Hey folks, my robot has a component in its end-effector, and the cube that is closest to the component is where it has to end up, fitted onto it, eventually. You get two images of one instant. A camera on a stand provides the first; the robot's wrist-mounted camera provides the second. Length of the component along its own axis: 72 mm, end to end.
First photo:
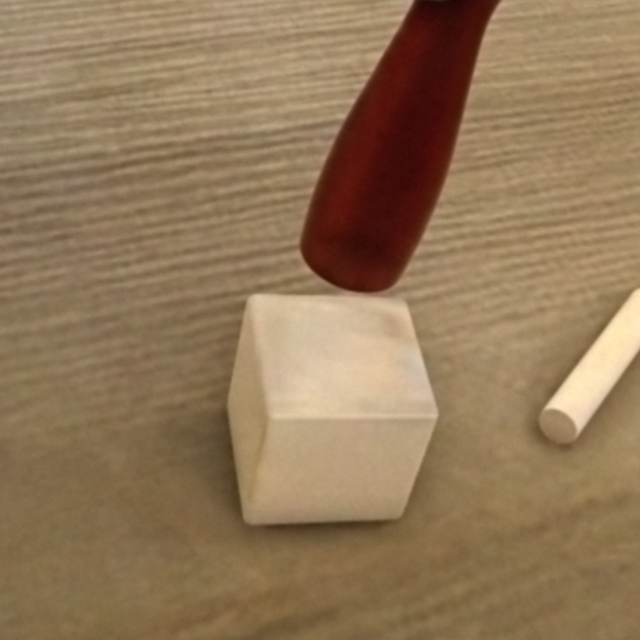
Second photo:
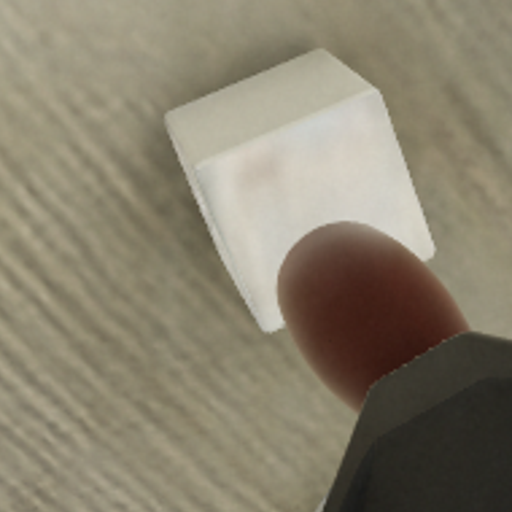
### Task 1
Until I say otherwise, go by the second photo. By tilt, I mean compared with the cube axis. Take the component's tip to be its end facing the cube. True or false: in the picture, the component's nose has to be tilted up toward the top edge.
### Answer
True
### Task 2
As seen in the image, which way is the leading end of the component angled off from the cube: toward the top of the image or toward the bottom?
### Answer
bottom
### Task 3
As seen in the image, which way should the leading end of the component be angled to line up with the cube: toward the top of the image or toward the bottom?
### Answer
top
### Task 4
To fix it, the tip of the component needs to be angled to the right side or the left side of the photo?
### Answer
It needs to be angled to the left side.
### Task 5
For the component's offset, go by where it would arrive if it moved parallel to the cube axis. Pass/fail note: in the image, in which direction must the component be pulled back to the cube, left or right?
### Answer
Right
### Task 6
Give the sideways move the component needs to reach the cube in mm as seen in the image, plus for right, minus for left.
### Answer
+3 mm
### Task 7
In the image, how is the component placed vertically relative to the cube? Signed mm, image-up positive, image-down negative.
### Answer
-2 mm
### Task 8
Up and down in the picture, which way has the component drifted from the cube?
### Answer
Down
